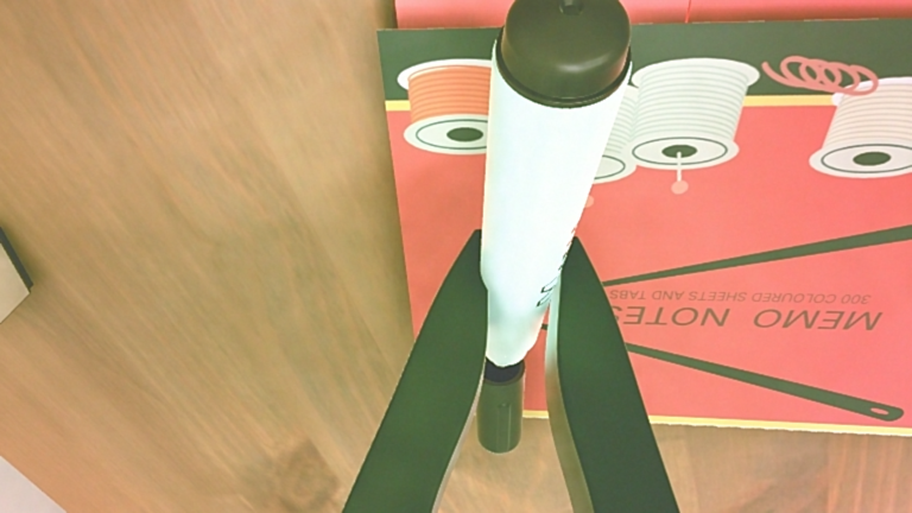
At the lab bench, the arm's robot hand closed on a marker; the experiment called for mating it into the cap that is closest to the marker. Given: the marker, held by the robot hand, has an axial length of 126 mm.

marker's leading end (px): [500, 361]
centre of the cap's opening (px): [499, 365]
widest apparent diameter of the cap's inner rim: 43 px
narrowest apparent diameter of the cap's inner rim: 33 px
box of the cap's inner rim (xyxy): [477, 349, 520, 382]
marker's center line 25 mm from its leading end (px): [506, 333]
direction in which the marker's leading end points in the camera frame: [0.01, 0.43, 0.90]
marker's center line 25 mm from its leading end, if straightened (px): [501, 296]
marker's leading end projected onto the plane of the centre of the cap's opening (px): [500, 370]
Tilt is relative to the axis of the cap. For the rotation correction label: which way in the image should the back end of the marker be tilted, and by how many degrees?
Left, 3°
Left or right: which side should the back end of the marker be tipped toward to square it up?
Left
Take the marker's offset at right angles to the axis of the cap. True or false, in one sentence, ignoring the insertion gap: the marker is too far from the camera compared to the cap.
False, it is not too far from the camera.
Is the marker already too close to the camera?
Yes
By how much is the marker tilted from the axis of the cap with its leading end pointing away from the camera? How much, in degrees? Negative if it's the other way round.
25
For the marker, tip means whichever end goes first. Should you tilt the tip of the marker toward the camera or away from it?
toward
